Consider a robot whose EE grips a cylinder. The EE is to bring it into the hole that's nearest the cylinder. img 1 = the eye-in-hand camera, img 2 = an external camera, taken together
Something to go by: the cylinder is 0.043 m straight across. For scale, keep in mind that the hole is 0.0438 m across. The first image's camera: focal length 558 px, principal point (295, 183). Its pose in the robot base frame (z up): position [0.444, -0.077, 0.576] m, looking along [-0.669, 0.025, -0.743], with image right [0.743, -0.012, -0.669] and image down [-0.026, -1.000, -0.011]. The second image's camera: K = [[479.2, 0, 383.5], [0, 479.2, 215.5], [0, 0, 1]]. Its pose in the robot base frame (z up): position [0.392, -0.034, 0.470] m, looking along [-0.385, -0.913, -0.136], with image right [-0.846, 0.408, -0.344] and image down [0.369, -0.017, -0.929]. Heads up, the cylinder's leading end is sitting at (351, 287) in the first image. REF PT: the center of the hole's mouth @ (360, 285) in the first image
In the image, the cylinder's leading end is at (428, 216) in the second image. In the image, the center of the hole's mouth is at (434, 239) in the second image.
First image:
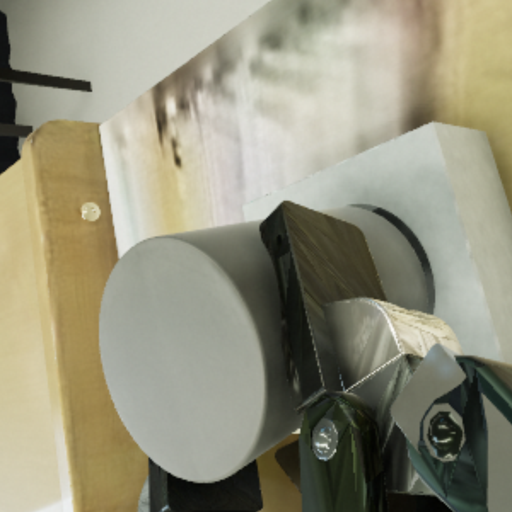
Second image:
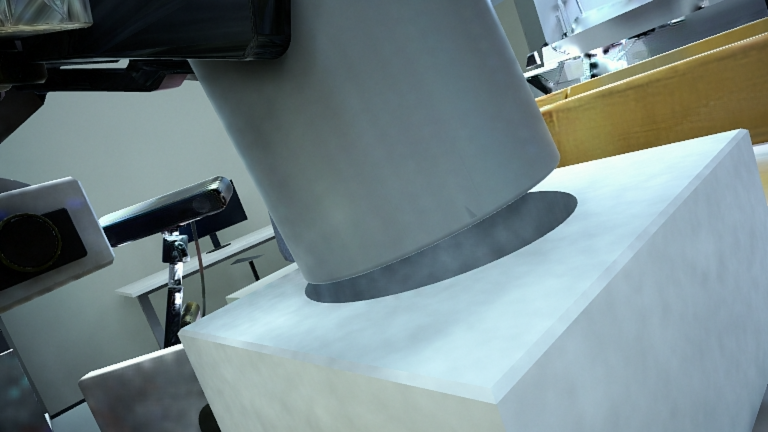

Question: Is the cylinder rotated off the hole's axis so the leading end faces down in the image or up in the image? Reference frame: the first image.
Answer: Up
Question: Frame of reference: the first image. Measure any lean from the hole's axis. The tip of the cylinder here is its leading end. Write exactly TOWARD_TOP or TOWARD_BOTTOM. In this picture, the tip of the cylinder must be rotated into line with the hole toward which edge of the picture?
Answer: TOWARD_BOTTOM
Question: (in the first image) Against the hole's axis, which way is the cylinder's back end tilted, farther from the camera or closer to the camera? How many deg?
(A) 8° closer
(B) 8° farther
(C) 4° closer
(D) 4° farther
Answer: C
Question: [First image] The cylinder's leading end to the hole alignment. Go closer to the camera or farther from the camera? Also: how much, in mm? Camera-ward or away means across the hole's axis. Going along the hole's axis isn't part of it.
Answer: Closer, 0.4 mm
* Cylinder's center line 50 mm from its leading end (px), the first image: (216, 340)
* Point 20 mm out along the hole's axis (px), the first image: (312, 295)
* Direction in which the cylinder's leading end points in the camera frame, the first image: [0.59, -0.05, 0.80]
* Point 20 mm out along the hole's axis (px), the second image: (391, 119)
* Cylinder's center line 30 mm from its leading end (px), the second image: (341, 41)
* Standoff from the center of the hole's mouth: 3.8 mm
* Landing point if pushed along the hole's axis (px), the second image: (436, 238)
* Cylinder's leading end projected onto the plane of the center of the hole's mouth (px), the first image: (359, 285)
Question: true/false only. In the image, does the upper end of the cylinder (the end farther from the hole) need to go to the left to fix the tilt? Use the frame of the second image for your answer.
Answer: false
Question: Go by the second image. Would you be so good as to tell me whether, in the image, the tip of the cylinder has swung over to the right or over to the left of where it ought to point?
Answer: It has swung 7° over to the right.
